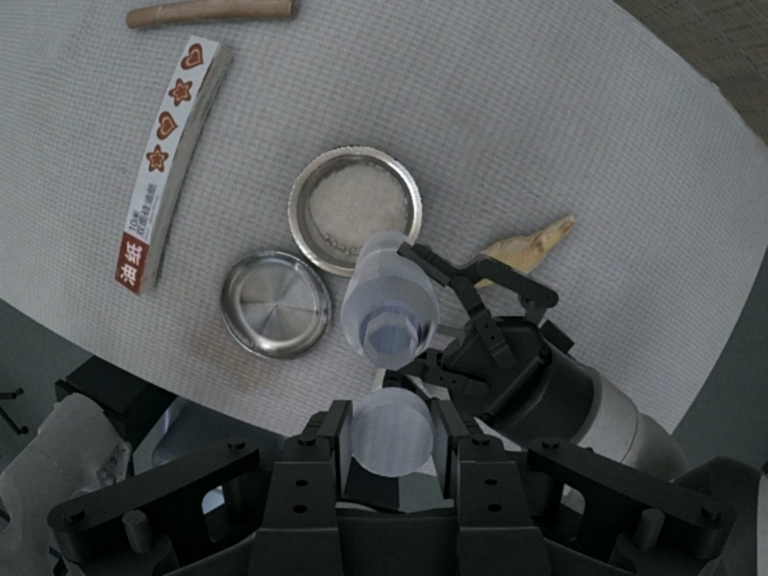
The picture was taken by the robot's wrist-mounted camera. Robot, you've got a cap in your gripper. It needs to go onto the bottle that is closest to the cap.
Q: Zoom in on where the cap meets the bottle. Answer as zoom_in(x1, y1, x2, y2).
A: zoom_in(270, 260, 510, 500)
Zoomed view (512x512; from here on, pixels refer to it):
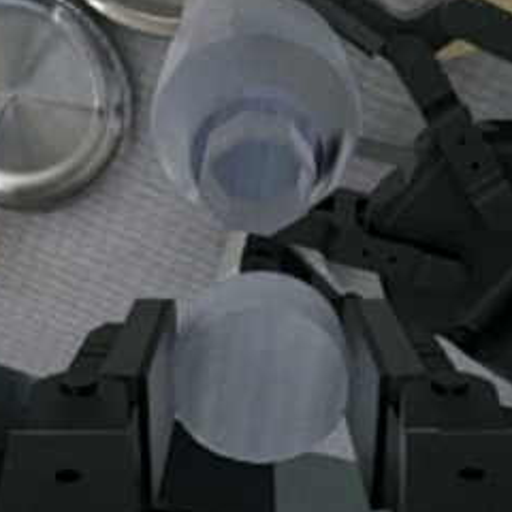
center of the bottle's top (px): (257, 186)
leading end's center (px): (260, 350)
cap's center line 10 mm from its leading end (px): (260, 371)
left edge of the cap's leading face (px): (176, 352)
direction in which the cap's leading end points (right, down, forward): [0.02, -0.02, 1.00]
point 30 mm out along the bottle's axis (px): (260, 259)
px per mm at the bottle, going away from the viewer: 4.1
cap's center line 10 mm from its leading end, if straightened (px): (261, 385)
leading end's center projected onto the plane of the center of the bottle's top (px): (257, 245)
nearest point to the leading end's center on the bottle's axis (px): (260, 284)
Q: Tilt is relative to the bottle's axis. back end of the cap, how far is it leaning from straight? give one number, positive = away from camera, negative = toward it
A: -17°
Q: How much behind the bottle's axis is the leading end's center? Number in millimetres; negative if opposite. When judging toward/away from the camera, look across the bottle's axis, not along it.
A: 15.3
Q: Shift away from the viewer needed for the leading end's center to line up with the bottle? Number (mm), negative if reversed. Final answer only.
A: -15.3
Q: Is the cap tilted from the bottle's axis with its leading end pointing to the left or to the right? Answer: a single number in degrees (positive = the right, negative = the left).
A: 0
